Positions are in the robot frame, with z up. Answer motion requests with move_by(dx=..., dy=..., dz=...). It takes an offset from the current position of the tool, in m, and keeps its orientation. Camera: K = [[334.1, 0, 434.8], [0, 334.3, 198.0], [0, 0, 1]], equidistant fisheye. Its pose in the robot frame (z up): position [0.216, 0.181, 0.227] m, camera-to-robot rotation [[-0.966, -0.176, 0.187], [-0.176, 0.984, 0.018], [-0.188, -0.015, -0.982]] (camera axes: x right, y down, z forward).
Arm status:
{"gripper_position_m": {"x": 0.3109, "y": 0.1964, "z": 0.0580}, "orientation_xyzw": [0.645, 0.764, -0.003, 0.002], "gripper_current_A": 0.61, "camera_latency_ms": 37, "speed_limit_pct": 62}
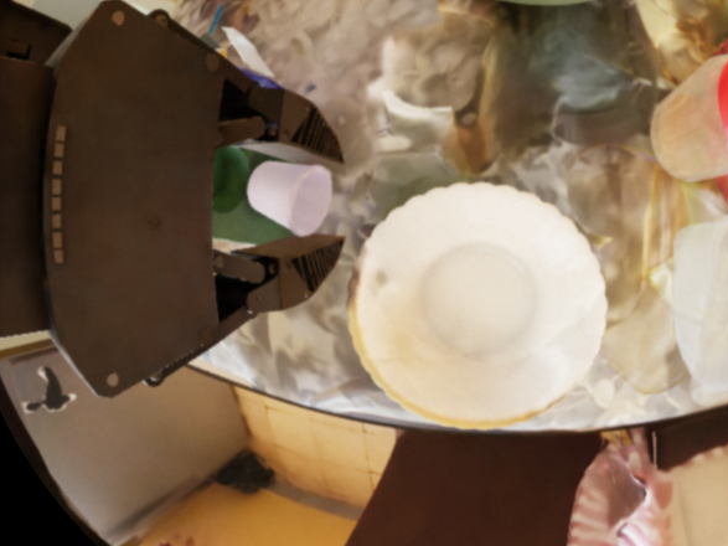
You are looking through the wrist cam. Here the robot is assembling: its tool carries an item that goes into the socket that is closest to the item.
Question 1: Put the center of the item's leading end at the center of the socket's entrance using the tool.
move_by(dx=0.0054, dy=-0.0012, dz=0.0261)
